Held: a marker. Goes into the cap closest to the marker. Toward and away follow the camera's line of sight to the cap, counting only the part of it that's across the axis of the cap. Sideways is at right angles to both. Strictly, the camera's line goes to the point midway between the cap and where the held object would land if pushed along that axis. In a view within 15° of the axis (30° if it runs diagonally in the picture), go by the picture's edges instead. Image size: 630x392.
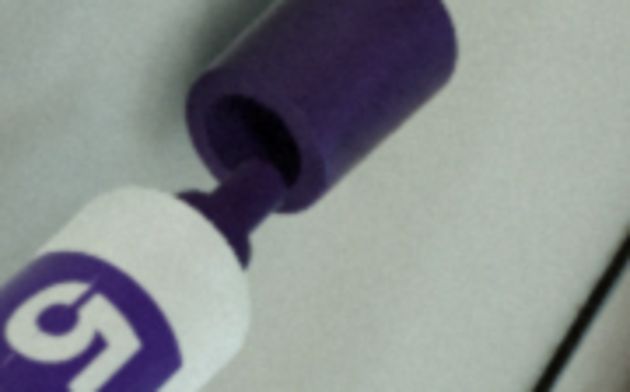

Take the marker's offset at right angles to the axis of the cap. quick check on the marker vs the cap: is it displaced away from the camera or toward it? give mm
toward the camera, 8.9 mm
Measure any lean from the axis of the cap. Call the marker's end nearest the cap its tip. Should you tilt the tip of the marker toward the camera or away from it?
toward
